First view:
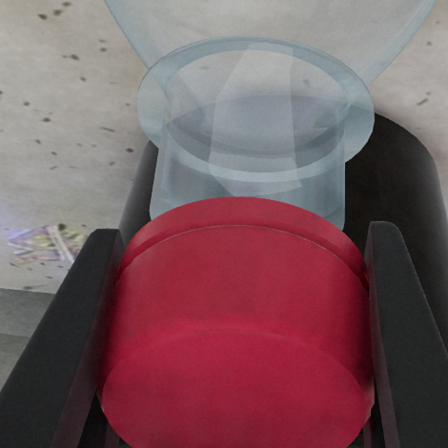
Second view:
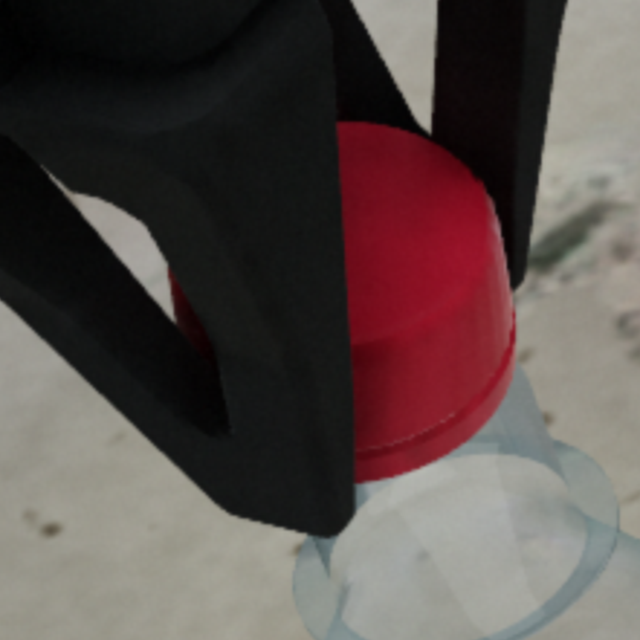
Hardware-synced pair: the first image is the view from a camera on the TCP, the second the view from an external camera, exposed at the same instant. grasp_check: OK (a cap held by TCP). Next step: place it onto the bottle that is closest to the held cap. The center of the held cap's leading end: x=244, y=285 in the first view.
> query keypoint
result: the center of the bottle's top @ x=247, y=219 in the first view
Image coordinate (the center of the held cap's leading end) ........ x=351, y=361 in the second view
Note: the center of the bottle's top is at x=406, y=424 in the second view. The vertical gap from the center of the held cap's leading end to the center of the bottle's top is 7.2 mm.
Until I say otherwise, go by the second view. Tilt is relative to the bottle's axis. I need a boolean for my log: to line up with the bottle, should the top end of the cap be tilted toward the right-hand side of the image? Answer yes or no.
no

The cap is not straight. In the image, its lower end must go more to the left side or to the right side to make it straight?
right

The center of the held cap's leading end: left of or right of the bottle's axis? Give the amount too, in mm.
Left, 2.7 mm

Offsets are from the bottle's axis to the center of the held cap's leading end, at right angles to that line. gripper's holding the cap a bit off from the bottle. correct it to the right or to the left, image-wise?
to the right

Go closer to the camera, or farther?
Closer.

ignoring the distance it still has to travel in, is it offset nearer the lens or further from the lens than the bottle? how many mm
further from the lens, 3.0 mm

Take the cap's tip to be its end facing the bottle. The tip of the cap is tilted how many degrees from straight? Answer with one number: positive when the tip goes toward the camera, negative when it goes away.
-11°

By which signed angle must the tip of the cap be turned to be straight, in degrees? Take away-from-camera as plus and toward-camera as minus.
-11°
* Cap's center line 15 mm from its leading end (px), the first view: x=236, y=389
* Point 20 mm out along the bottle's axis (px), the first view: x=234, y=372
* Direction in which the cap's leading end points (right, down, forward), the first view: [0.02, -0.62, 0.79]
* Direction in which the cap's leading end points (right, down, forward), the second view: [0.05, 0.66, 0.75]
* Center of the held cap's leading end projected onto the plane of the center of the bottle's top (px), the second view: x=374, y=417
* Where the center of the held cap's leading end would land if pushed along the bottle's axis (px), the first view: x=248, y=234
